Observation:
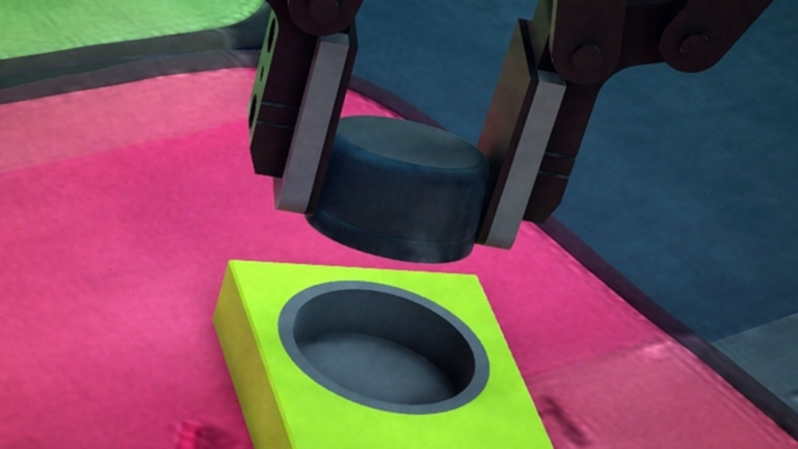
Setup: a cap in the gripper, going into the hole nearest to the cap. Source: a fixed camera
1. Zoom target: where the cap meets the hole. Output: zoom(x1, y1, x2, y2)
zoom(110, 49, 510, 449)
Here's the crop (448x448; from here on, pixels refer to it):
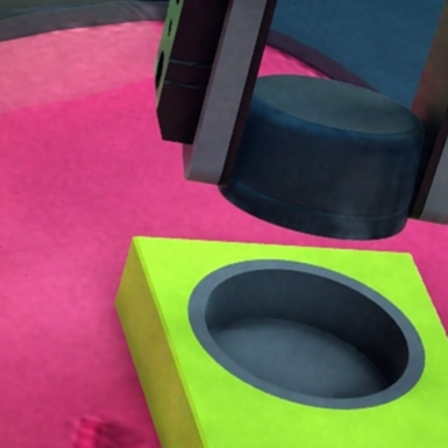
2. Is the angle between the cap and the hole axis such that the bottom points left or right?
Right
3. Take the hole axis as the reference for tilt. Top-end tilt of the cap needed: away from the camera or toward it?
The top end needs tilting 14° toward the camera.
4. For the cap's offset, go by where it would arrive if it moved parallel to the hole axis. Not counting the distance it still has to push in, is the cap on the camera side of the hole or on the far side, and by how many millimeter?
On the camera side, 5.8 mm.
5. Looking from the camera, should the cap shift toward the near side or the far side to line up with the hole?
Far side
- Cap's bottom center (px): (310, 205)
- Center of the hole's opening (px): (307, 332)
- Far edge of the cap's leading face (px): (320, 178)
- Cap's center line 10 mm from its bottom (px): (324, 147)
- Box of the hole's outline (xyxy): [204, 269, 408, 398]
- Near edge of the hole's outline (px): (289, 390)
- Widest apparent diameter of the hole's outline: 210 px
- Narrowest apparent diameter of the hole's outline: 118 px
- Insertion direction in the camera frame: [-0.25, 0.81, 0.53]
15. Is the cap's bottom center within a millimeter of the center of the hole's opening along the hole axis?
No
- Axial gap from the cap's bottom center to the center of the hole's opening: 28.1 mm
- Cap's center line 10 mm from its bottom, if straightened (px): (325, 154)
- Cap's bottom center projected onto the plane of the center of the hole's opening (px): (269, 341)
